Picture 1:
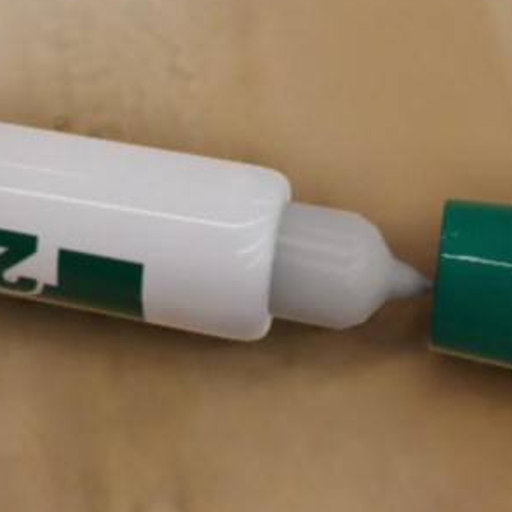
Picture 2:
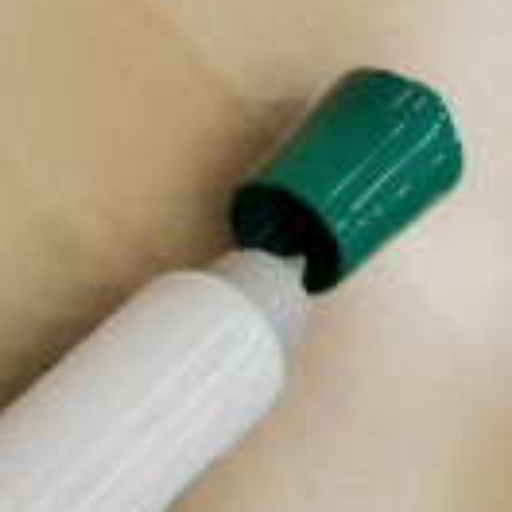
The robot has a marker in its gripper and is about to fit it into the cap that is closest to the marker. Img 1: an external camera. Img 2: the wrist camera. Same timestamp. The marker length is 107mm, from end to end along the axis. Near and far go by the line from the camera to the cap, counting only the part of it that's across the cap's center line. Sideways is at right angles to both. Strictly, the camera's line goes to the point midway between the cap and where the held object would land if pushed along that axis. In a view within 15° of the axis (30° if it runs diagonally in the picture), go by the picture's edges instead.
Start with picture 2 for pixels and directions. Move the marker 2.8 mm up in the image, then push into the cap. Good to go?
Yes. It's already straight, so go ahead.
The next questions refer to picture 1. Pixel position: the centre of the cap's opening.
x=436, y=272
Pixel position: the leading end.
x=431, y=286
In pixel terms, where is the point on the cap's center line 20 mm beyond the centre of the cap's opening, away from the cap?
x=235, y=240
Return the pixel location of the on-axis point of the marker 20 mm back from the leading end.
x=228, y=249
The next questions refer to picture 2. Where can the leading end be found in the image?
x=302, y=258
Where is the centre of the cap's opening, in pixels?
x=284, y=239
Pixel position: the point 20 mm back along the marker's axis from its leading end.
x=191, y=361
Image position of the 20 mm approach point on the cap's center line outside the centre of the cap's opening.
x=174, y=344
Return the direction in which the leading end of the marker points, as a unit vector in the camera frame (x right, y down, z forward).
[0.68, -0.49, 0.54]
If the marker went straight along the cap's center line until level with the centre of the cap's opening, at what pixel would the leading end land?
x=303, y=257
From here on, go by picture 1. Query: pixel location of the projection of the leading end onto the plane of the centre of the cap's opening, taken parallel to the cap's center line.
x=434, y=286
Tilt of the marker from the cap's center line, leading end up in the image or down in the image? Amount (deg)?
1° down
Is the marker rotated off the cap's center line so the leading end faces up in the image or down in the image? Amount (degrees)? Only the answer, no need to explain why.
1° down
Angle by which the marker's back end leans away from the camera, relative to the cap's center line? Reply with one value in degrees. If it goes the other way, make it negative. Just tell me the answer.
0
